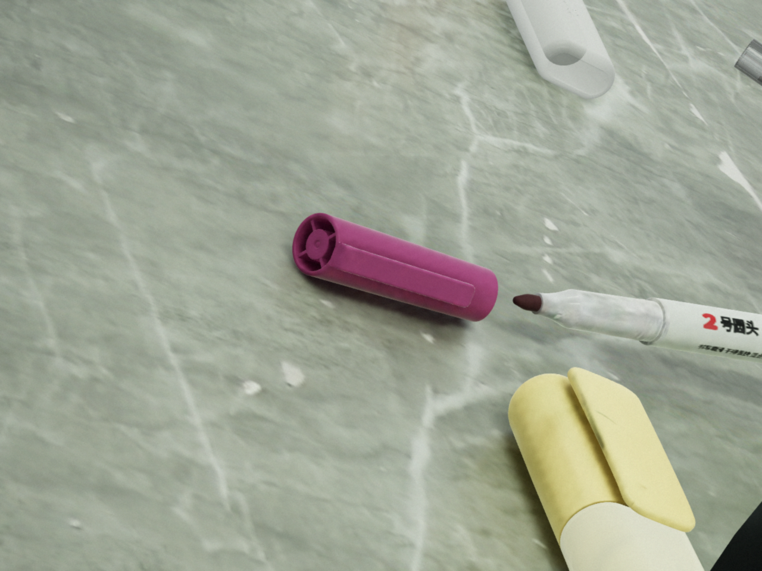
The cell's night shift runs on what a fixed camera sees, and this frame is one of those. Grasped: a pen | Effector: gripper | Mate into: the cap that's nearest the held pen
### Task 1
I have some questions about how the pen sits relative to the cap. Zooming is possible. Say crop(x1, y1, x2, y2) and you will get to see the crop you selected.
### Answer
crop(420, 200, 640, 420)
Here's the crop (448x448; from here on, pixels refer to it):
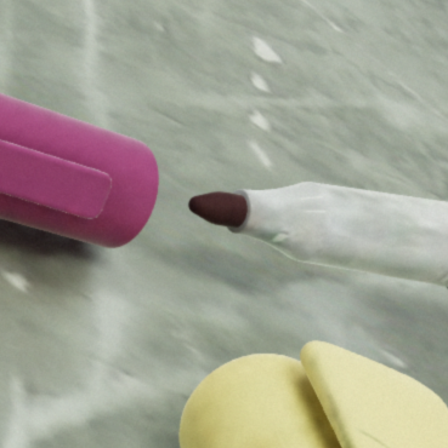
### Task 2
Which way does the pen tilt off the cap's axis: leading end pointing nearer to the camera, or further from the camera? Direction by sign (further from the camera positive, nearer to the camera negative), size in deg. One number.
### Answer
2
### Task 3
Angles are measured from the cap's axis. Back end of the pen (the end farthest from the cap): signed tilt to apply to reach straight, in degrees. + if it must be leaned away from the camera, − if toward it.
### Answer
2°
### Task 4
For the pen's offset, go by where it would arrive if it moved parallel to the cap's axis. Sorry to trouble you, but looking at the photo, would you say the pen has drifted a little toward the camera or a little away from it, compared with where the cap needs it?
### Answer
toward
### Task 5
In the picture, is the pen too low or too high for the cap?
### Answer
It's too high in the picture.
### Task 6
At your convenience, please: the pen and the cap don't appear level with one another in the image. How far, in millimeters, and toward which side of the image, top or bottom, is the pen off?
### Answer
Toward the top, 1.1 mm
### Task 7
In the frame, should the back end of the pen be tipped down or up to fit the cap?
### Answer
down
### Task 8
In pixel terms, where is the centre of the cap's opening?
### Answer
[122, 194]
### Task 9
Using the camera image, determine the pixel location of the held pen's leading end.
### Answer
[190, 203]
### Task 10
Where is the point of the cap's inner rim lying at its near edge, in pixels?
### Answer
[151, 203]
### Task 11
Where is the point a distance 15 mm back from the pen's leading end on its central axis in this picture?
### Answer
[312, 222]
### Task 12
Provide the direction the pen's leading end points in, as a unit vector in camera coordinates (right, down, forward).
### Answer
[-0.83, -0.13, -0.55]
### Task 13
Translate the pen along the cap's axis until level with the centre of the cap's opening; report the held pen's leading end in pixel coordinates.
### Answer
[141, 188]
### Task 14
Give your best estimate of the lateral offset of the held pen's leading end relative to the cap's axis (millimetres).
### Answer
2.8
